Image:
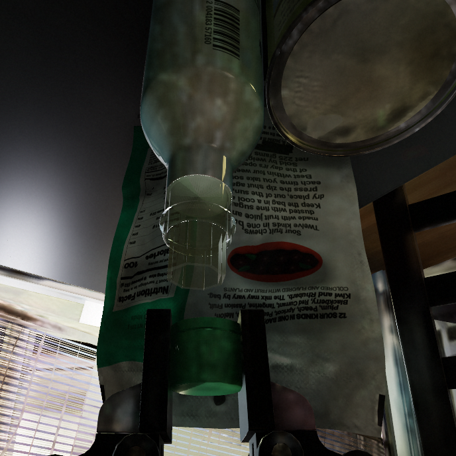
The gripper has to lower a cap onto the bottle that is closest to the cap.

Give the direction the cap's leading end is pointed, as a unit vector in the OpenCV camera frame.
[0.00, -0.94, 0.35]
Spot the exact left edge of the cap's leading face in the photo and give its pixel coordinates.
[169, 329]
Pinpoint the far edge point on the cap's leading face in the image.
[205, 341]
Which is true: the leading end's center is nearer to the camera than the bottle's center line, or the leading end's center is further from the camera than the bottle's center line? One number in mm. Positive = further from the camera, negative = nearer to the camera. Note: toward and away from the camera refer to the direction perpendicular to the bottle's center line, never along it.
+5
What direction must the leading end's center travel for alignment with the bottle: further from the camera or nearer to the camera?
nearer
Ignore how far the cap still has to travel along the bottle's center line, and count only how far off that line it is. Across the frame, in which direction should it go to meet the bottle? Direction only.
left
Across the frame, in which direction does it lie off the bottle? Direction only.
right
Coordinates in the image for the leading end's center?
[206, 330]
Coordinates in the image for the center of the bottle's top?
[195, 277]
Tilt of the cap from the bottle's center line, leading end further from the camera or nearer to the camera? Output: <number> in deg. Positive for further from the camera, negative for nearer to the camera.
0
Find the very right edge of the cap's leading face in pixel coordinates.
[243, 330]
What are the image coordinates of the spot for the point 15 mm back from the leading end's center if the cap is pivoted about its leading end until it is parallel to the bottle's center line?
[205, 374]
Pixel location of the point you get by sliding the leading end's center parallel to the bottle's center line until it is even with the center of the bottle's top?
[208, 284]
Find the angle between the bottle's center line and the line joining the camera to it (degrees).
63°
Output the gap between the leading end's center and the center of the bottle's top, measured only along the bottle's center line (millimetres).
17 mm
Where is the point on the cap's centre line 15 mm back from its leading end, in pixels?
[206, 374]
